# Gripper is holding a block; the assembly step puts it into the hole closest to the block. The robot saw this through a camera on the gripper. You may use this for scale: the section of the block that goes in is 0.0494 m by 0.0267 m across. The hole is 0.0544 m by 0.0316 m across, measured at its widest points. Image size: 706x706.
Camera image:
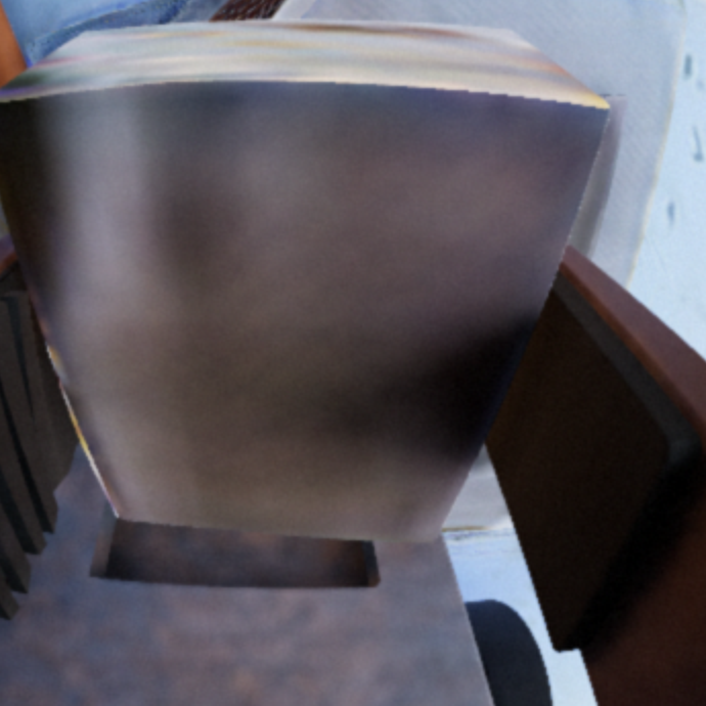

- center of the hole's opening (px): (234, 525)
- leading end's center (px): (281, 472)
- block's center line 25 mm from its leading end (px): (282, 365)
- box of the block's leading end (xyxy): [120, 403, 437, 544]
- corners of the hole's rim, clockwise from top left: (114, 466), (358, 469), (381, 586), (87, 583)
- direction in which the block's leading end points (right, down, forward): [-0.05, 0.75, 0.66]
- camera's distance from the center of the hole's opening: 11.6 cm
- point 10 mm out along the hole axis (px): (232, 491)
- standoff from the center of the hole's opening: 22.9 mm
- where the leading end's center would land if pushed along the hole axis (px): (278, 555)
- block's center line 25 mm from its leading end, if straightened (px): (287, 343)
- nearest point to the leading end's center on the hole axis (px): (231, 441)

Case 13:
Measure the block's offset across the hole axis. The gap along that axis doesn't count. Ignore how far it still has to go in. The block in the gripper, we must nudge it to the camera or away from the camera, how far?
Away from the camera, 7.5 mm.

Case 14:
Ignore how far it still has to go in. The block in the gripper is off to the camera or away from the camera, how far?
To the camera, 7.5 mm.

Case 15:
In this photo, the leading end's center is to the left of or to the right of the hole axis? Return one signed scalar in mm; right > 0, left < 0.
8.4

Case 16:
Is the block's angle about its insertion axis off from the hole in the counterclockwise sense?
No.

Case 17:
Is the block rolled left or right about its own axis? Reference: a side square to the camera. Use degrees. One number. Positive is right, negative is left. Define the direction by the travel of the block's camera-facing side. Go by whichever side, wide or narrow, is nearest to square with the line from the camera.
-2

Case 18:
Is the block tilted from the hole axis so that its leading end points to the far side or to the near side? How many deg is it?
11° to the far side

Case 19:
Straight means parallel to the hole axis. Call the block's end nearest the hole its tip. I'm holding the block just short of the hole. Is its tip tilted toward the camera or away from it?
Away from the camera.
